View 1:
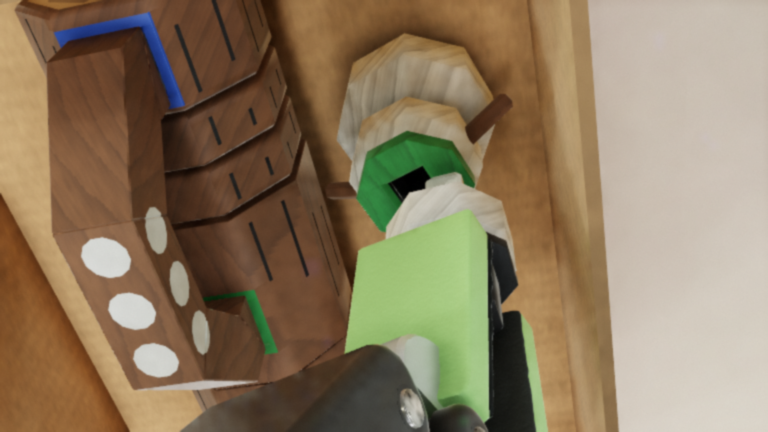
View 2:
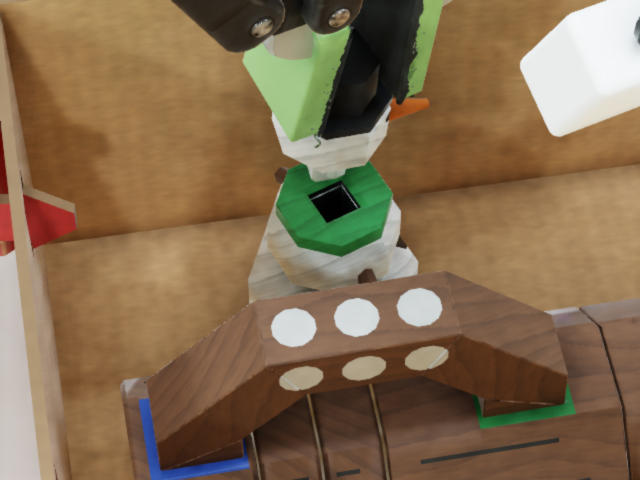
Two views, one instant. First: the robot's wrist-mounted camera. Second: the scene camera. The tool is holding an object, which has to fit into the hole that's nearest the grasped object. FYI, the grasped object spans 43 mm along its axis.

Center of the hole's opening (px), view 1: (415, 192)
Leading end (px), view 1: (447, 183)
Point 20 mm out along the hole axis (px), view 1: (414, 244)
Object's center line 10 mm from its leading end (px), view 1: (448, 211)
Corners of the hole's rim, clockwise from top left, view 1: (383, 185), (423, 165), (446, 199), (407, 218)
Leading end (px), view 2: (322, 171)
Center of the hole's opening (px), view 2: (334, 198)
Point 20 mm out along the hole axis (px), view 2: (334, 146)
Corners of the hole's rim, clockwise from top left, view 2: (303, 191), (342, 173), (365, 205), (325, 223)
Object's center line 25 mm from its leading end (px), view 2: (331, 105)
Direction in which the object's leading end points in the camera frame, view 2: [-0.08, 0.56, 0.83]
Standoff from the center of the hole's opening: 0.7 mm
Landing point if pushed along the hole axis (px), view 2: (322, 172)
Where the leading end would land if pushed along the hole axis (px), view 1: (447, 182)
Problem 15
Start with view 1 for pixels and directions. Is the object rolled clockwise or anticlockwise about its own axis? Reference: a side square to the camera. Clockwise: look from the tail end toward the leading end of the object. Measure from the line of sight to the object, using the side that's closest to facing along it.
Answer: Anticlockwise
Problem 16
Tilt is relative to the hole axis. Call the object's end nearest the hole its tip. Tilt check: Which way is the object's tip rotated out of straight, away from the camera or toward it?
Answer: The tip is rotated 4° toward the camera.
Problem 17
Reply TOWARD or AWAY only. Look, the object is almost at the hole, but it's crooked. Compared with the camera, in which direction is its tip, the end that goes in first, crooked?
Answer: TOWARD
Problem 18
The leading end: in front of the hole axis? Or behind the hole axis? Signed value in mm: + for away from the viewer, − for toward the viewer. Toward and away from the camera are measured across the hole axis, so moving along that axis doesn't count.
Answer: -2.6
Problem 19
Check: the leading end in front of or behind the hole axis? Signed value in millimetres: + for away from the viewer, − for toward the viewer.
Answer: -2.6
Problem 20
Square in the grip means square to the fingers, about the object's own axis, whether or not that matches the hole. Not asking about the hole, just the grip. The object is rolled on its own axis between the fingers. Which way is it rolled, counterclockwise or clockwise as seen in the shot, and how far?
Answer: Clockwise, 14°
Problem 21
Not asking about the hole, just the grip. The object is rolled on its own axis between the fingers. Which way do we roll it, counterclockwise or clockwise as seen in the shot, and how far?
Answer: Counterclockwise, 14°
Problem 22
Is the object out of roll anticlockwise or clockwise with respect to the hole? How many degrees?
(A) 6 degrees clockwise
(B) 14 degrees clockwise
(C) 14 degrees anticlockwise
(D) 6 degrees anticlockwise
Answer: B
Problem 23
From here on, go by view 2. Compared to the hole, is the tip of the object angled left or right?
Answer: Left.
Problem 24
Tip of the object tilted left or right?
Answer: Left
